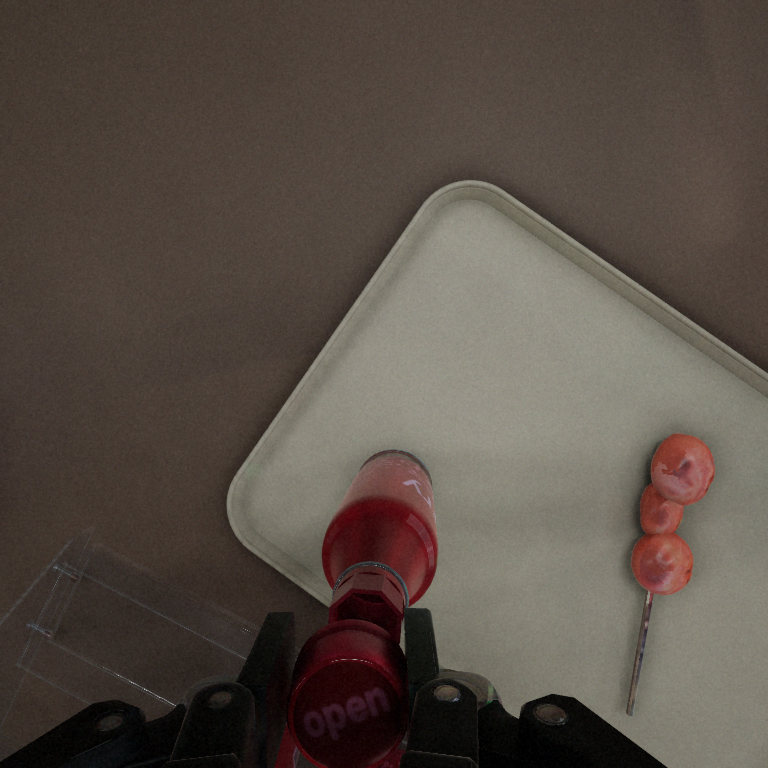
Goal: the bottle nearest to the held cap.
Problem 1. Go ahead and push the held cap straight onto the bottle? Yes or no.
No. Swing the held cap's back end 3° left and 4° farther from the camera, pivoting on its leading end. Shift the held cap 0.9 mm farther from the camera. Then slide it straight on.
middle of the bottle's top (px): x=364, y=625
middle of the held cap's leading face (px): x=351, y=676
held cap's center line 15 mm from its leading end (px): x=348, y=709
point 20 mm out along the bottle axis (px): x=357, y=659
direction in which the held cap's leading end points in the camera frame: [-0.01, 0.01, 1.00]
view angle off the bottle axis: 26°
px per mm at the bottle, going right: 3.3
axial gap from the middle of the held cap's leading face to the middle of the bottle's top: 30.4 mm
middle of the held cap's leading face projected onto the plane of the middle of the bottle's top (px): x=363, y=621
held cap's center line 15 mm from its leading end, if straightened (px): x=343, y=713
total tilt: 5°
